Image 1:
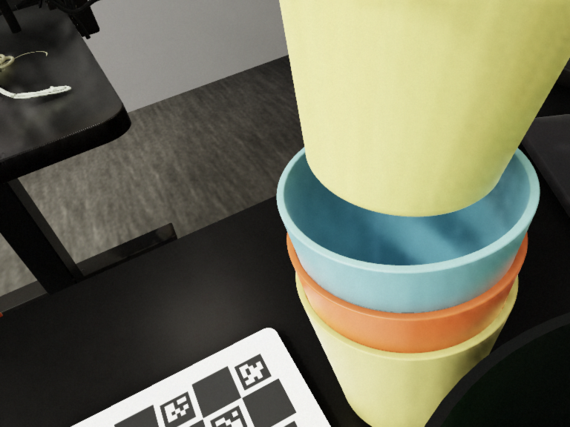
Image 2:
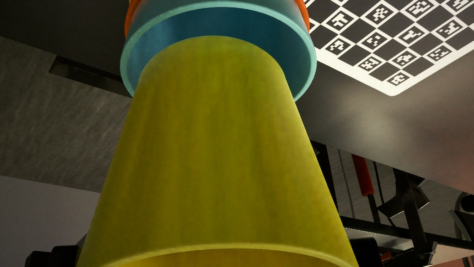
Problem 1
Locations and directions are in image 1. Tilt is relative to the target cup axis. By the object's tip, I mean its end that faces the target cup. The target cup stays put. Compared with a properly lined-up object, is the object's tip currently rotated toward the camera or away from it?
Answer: The tip is rotated 2° away from the camera.

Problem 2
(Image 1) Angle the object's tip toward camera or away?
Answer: toward

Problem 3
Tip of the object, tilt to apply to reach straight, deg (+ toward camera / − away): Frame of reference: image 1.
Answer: 2°

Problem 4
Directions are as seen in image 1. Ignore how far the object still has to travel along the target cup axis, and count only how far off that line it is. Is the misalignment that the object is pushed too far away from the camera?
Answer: Yes

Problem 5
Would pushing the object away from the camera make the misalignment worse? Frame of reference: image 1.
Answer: Yes

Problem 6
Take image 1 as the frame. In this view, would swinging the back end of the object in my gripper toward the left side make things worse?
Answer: No

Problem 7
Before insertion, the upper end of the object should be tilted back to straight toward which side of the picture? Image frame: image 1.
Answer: Left
